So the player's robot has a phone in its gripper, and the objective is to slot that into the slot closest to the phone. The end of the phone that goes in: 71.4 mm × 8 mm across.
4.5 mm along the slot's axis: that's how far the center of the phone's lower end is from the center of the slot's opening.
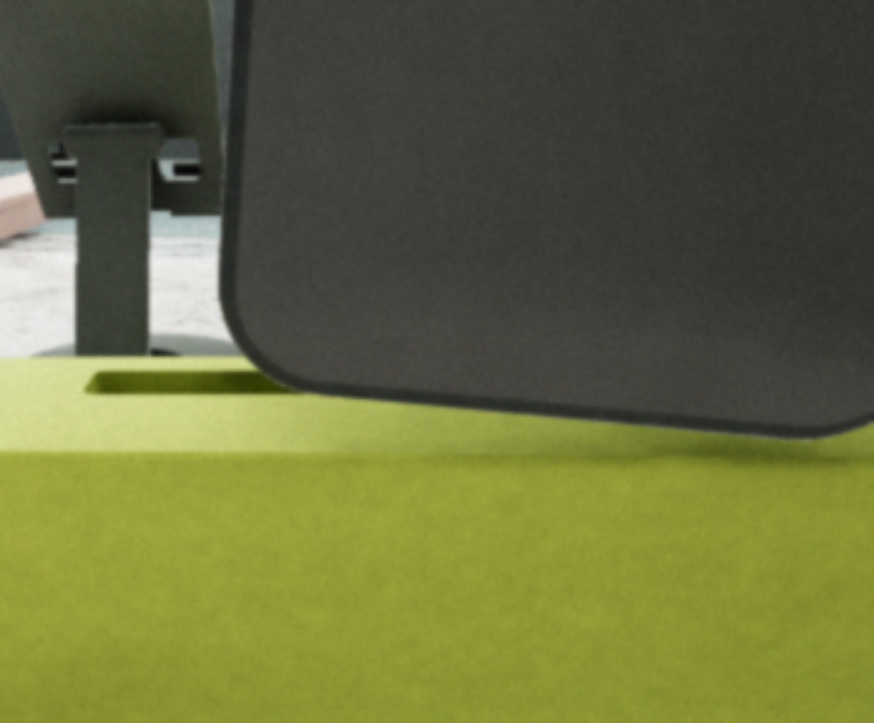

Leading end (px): (536, 409)
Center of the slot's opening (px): (345, 381)
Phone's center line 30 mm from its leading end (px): (596, 119)
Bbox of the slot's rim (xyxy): [79, 369, 633, 395]
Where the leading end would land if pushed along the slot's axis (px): (532, 445)
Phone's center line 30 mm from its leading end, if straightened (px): (574, 119)

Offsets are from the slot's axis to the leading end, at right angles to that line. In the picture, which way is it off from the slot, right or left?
right

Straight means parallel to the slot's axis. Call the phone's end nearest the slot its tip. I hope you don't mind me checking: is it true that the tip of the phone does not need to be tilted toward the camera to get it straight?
Yes

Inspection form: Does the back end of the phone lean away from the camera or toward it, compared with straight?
The back end leans 4° away from the camera.

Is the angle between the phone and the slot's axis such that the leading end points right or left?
Left

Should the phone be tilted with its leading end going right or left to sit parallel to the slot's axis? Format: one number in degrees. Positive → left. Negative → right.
-4

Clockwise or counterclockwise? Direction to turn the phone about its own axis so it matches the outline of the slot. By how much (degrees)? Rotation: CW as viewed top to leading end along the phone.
Counterclockwise, 2°

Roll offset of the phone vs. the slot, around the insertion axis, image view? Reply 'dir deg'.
cw 2

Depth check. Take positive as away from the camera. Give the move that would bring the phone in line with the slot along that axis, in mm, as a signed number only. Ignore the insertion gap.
+15

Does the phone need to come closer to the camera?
No.
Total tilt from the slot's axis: 6°
